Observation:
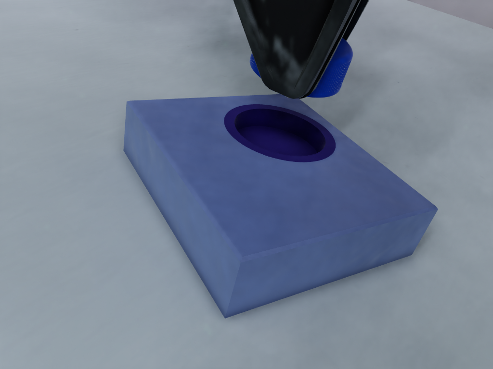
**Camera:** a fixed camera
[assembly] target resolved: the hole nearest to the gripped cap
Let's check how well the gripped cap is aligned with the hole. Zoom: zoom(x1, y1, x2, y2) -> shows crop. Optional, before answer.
zoom(150, 0, 370, 220)
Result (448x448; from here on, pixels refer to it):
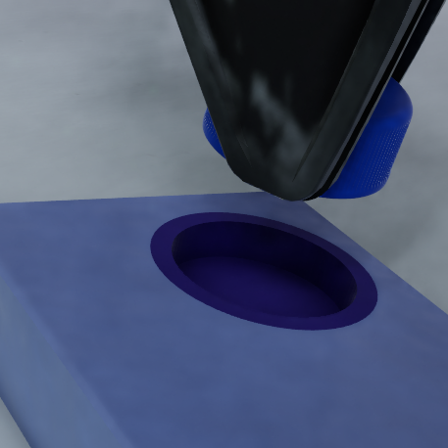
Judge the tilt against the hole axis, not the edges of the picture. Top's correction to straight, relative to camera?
5° away from the camera.
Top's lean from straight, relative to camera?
5° toward the camera.
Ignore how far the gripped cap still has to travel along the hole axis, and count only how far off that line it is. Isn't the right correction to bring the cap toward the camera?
No
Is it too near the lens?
Yes
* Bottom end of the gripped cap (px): (295, 147)
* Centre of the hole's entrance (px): (264, 265)
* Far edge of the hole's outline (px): (275, 228)
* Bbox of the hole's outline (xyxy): [171, 221, 356, 317]
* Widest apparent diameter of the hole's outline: 191 px
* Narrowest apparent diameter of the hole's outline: 84 px
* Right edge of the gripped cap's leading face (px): (387, 177)
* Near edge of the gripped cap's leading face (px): (283, 189)
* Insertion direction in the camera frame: [-0.21, 0.81, 0.55]
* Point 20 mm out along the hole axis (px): (295, 158)
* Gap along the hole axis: 2.26 cm
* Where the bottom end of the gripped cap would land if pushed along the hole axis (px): (260, 271)
